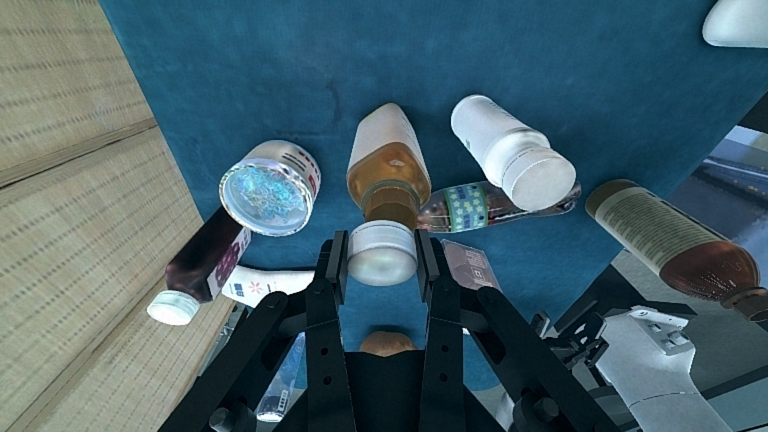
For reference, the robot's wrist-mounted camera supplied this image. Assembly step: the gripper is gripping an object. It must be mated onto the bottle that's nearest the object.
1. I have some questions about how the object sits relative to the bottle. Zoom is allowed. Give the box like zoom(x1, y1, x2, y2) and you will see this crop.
zoom(320, 160, 460, 300)
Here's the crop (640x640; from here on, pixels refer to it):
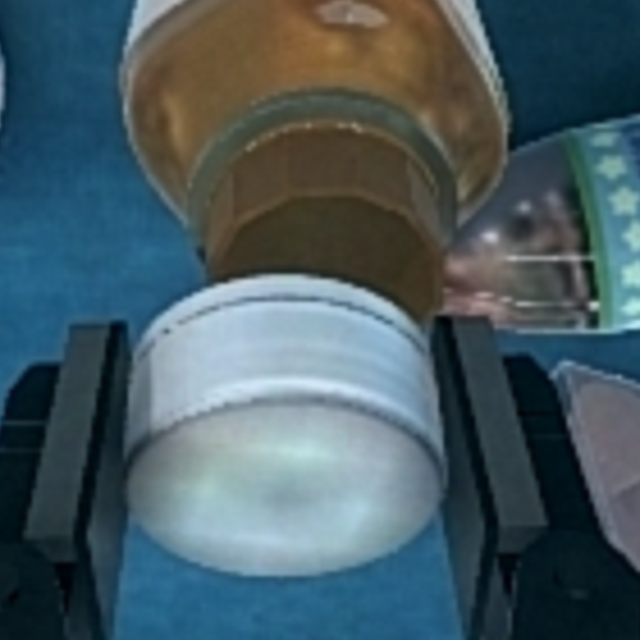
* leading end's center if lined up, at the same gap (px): (331, 357)
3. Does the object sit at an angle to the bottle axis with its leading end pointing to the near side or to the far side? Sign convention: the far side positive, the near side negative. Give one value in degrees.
-7
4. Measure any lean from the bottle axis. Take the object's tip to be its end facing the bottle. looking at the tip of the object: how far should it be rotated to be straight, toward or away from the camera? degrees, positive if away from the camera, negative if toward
+7°
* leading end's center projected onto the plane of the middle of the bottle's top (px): (282, 306)
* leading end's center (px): (282, 379)
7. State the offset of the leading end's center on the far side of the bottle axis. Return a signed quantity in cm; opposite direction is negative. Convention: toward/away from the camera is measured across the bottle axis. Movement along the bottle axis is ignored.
+0.37
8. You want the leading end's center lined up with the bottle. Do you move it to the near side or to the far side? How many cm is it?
near side, 0.37 cm
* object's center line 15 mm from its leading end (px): (284, 472)
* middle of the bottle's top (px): (327, 285)
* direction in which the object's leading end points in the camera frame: [-0.02, -0.71, 0.71]
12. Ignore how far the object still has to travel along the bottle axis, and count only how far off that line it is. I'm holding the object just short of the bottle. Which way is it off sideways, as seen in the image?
Left.
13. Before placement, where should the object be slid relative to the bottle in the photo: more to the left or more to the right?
It should be slid more to the right.
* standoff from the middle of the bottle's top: 1.53 cm
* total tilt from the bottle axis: 7 degrees
